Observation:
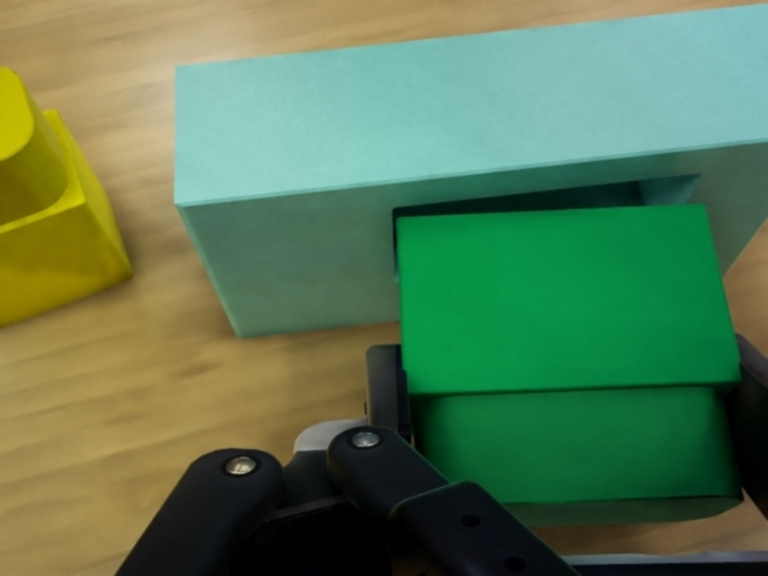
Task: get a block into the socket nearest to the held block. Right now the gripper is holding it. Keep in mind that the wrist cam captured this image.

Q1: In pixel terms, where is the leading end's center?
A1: (539,245)
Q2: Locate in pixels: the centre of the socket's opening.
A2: (537,232)
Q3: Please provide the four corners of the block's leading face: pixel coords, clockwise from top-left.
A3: (396,216), (706,202), (663,270), (399,282)
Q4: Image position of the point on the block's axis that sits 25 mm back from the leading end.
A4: (553,351)
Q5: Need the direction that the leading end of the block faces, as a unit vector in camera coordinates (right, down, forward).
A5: [-0.03, -0.91, 0.42]
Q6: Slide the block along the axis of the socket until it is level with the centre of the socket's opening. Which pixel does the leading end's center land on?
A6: (536,231)
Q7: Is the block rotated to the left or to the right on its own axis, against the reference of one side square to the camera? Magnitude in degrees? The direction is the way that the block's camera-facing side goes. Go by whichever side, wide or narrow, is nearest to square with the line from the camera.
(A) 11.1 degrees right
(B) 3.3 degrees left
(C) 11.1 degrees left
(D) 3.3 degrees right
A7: A
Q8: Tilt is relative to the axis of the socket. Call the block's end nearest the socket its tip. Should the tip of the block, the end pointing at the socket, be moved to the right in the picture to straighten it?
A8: No
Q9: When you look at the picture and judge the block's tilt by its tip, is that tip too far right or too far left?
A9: The tip is too far right.
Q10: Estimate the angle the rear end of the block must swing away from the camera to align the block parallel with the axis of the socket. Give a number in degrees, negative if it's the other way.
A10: -1.0
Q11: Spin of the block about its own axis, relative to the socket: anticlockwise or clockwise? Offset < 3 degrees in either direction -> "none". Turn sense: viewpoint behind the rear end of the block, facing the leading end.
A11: none
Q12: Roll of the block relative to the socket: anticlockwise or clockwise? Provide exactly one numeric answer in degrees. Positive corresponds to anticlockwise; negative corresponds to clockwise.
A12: 0.9
